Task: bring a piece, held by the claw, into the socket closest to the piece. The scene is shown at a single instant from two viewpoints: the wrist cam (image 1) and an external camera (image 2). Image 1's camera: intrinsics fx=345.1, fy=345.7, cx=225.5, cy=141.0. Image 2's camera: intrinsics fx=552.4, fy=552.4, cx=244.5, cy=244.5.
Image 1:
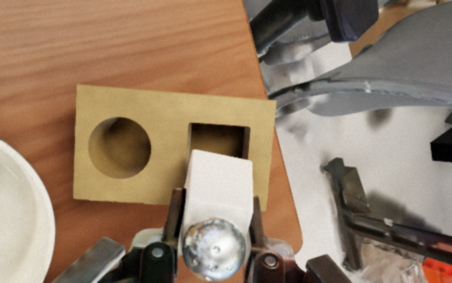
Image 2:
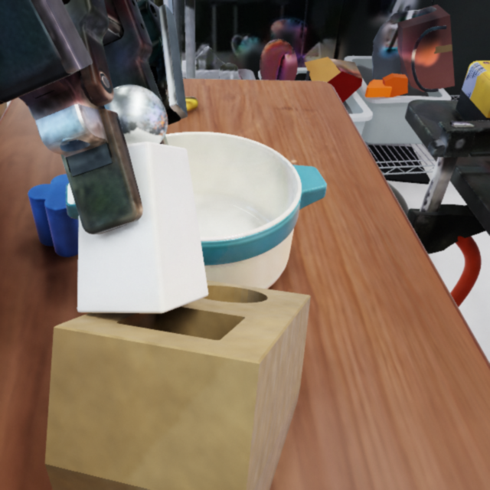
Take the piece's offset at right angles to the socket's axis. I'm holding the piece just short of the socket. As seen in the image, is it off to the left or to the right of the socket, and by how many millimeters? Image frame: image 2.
To the left, 14.6 mm

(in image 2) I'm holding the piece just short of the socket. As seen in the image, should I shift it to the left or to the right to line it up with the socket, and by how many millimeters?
To the right, 14.6 mm

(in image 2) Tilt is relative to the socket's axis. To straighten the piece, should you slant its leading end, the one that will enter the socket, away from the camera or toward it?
away

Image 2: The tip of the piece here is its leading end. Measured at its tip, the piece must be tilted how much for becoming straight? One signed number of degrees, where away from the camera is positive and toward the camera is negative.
+4°

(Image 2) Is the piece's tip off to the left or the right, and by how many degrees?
The right, 9°

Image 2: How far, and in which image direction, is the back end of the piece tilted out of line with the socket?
9° to the left

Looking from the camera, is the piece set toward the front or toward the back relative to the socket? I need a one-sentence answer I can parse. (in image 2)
It is set toward the back.
